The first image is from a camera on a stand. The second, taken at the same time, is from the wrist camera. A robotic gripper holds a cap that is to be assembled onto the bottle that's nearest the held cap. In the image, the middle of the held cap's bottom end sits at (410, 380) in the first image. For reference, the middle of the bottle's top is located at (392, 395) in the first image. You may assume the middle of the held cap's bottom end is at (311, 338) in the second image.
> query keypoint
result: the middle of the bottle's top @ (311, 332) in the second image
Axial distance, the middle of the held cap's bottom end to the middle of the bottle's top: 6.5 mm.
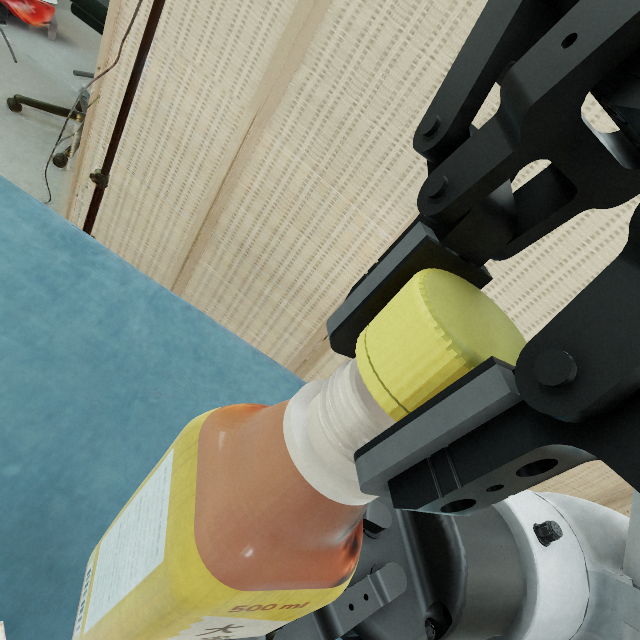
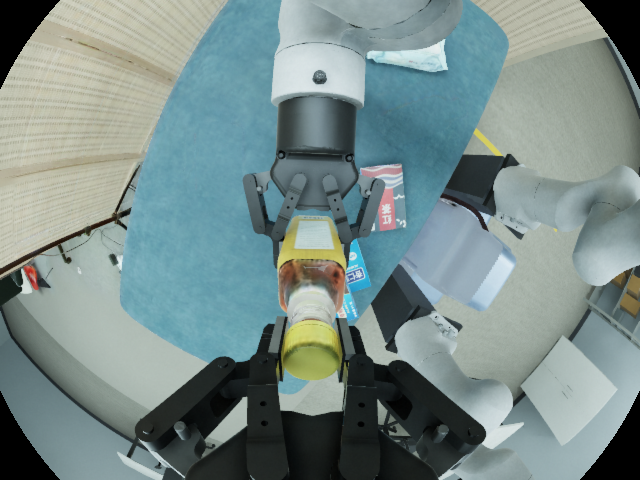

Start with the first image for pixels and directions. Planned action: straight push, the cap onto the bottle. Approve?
Yes. It's lined up and straight, so slide it straight on.
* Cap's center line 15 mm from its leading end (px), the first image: (457, 339)
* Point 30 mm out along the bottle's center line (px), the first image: (490, 313)
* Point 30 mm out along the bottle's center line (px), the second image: (311, 367)
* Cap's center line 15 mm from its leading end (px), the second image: (311, 357)
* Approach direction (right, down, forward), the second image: [-0.03, -0.31, 0.95]
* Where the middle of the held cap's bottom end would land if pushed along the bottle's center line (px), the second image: (311, 332)
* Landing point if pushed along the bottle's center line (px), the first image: (392, 395)
